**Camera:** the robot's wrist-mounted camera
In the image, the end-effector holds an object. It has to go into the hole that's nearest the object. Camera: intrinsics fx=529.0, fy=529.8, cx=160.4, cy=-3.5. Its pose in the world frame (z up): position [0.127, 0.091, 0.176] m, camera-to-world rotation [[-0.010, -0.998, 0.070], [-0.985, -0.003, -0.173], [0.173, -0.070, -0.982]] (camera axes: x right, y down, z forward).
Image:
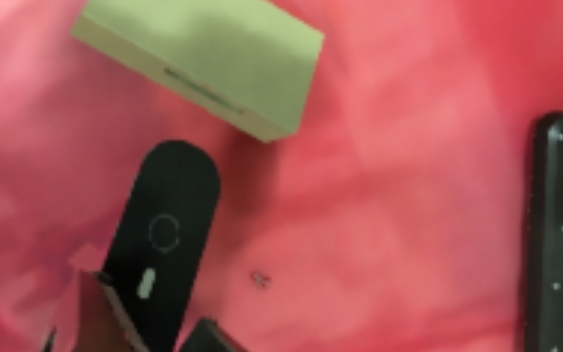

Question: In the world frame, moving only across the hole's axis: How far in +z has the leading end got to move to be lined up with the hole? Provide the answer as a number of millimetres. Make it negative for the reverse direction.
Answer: 4.1
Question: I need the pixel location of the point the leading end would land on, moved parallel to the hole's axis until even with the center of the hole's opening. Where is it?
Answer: [208, 103]
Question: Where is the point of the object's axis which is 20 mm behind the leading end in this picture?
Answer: [158, 245]
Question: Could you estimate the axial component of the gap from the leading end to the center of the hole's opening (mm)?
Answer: 9.5
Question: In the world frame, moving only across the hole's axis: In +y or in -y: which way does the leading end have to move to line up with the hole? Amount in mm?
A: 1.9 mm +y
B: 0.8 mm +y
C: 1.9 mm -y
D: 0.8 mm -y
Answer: A
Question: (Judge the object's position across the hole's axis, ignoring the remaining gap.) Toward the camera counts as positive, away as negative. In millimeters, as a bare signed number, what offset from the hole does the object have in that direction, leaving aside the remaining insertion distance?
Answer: -5.1
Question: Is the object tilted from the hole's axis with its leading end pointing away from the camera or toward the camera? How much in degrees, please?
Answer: 1.8° toward
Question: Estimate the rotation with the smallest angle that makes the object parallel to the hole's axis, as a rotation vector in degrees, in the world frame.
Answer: [0, 1, -3]
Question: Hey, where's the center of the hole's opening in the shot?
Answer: [204, 92]
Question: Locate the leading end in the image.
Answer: [192, 144]
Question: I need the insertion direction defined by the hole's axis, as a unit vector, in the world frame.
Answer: [0.81, -0.46, -0.37]
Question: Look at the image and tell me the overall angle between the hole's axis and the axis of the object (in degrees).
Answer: 3.0
